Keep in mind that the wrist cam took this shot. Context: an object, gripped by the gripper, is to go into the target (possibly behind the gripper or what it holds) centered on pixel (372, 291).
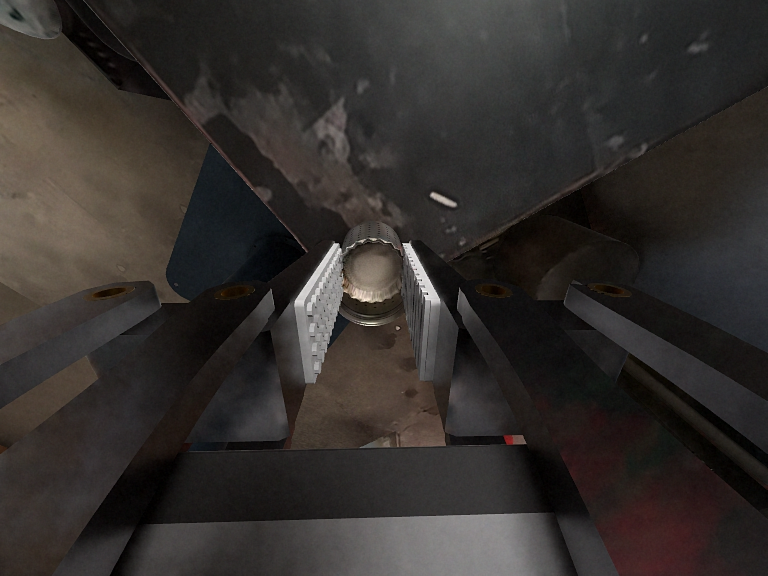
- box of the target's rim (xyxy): [330, 253, 413, 325]
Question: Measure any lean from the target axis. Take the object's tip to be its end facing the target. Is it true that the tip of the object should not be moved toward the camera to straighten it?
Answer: Yes
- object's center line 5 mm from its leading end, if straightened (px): [372, 271]
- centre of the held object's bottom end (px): [372, 266]
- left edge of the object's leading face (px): [341, 265]
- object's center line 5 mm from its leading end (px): [372, 272]
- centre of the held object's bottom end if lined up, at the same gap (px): [372, 293]
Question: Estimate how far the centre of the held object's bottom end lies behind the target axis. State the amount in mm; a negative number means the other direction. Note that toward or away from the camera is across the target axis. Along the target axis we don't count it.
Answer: -13
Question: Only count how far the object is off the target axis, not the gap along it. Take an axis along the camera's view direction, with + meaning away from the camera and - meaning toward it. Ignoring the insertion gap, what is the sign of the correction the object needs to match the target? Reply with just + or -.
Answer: +
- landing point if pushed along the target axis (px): [372, 264]
